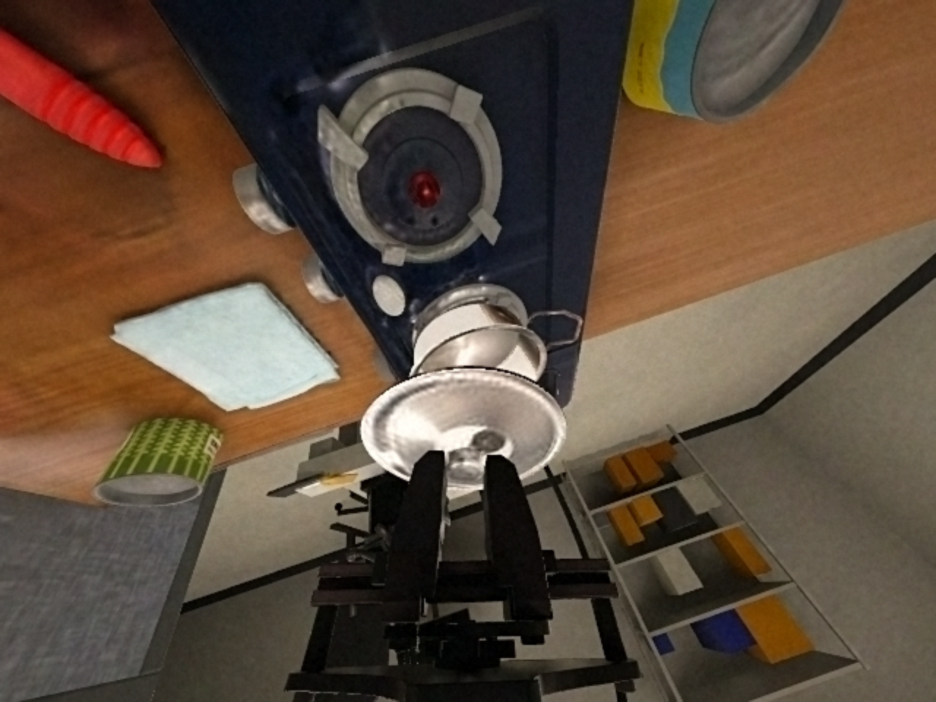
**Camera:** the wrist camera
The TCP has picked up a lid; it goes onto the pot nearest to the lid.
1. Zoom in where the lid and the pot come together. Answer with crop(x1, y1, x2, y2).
crop(180, 140, 650, 610)
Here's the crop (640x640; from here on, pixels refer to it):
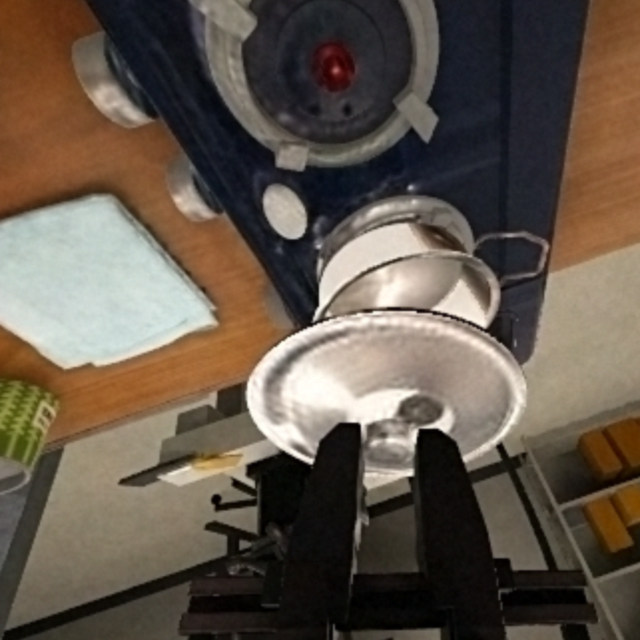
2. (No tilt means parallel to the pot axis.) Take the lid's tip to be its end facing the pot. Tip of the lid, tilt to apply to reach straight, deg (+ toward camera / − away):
10°
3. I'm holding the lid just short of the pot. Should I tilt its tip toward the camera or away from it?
Toward the camera.
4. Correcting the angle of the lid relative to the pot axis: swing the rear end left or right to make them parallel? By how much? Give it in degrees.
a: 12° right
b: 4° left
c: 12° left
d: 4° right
a
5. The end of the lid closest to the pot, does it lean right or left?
It leans right.
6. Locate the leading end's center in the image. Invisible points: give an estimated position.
[389, 407]
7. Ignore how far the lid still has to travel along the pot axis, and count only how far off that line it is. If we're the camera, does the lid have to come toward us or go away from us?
away from us
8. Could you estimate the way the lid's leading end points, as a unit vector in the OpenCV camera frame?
[-0.02, -0.62, 0.78]
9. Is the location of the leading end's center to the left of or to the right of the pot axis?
left
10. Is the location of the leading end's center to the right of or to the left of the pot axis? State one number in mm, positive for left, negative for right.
+17
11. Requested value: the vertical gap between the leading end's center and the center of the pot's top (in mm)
46
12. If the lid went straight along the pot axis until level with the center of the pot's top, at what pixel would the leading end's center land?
[363, 310]
